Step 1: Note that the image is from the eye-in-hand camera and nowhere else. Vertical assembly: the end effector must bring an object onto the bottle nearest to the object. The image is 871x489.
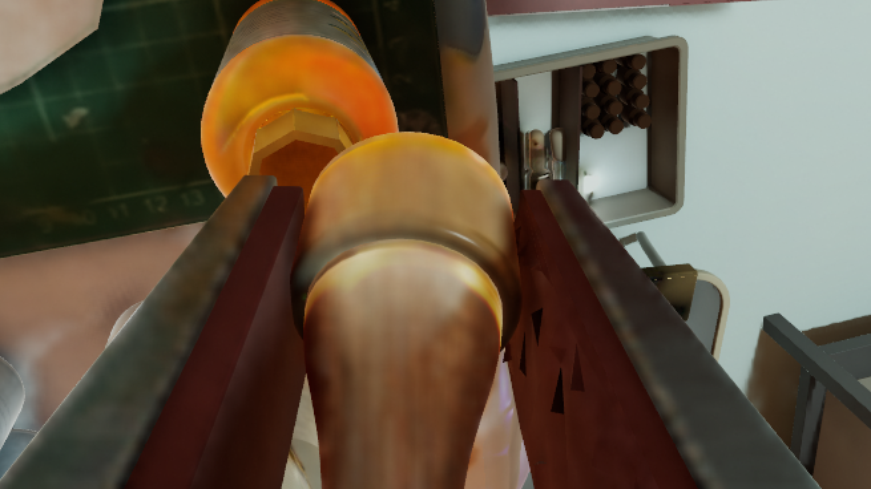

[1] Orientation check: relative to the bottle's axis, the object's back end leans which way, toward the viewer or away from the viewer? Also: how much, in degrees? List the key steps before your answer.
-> If it were straight, the object would be seen about 28° from end-on
It's seen about 37° from end-on
Its back end leans 37 - 28 = 9° away from the viewer, so its leading end points toward the viewer
So: Away, 9 deg
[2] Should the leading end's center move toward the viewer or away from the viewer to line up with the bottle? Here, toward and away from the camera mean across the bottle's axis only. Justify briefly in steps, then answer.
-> Leading end at [409, 219], bottle at [304, 186]
Gap along the axis ≈ 27.4 mm
Pushed straight on, it lands at [380, 138]
Its miss has a component of 32.5 px toward the viewer
Scale that way ≈ 6.25 px/mm
Offset = 32.5 / 6.25 = 5.2 mm
So: Away
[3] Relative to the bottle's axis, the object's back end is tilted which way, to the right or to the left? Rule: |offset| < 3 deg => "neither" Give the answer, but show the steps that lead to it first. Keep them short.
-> Leading end at [409, 219]
30 mm back along its center line: [395, 456]
If it were straight, that would be at [476, 399]
The difference has a component of 87.7 px to the left
At about 13.51 px/mm, that's 87.7 / 13.51 = 6.5 mm
Its back end leans asin(6.5 / 30) = 13° that way, so its leading end points to the right
So: Left
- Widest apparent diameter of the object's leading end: 203 px
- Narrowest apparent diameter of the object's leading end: 162 px
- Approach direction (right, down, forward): [-0.17, -0.41, 0.90]
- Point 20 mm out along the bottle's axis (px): [308, 249]
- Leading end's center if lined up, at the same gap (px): [309, 280]
